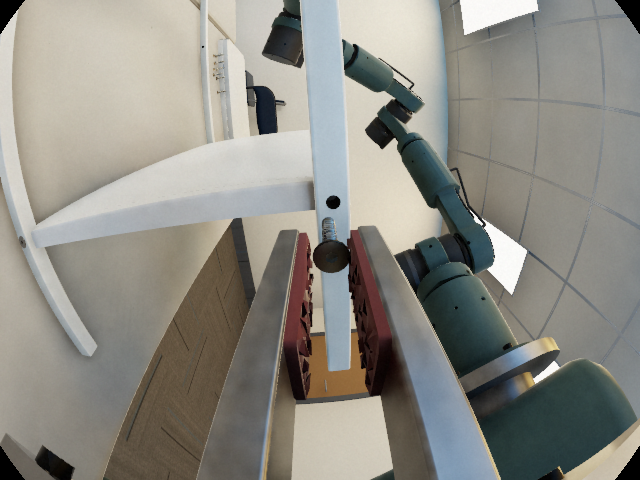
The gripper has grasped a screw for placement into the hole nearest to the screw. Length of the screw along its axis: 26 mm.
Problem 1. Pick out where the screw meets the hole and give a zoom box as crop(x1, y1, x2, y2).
crop(250, 160, 370, 280)
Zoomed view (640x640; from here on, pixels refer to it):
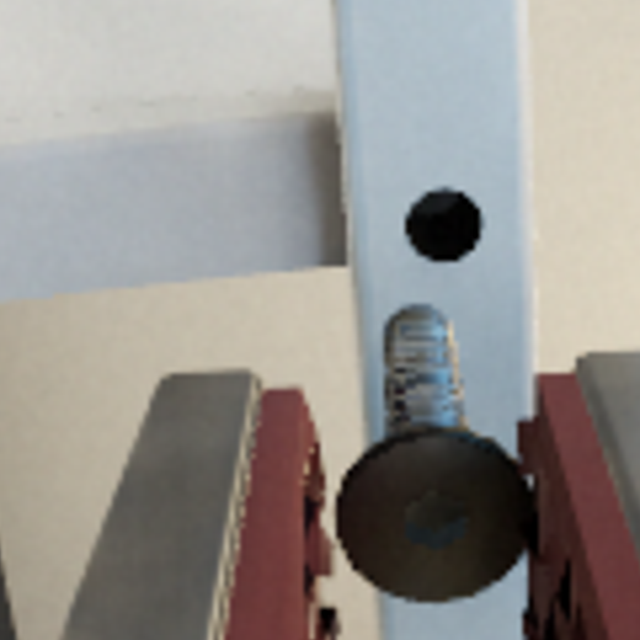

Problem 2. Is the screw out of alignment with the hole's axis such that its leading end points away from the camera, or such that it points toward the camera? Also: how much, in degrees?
2.1 degrees away

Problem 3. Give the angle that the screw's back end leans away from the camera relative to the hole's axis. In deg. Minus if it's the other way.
-2.1

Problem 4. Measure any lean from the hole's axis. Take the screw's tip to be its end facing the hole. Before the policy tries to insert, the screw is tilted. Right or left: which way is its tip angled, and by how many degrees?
Right, 3.0 degrees

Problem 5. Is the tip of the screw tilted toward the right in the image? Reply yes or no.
yes

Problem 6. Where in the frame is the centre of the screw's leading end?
(417, 334)

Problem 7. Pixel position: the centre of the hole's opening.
(444, 226)

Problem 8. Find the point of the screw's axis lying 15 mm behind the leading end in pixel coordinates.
(426, 430)

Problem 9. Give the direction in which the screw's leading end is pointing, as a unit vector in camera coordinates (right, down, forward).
[-0.01, -0.43, 0.90]

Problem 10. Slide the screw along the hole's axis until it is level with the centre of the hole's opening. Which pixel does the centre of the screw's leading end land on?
(393, 236)

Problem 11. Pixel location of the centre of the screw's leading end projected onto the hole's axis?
(478, 321)
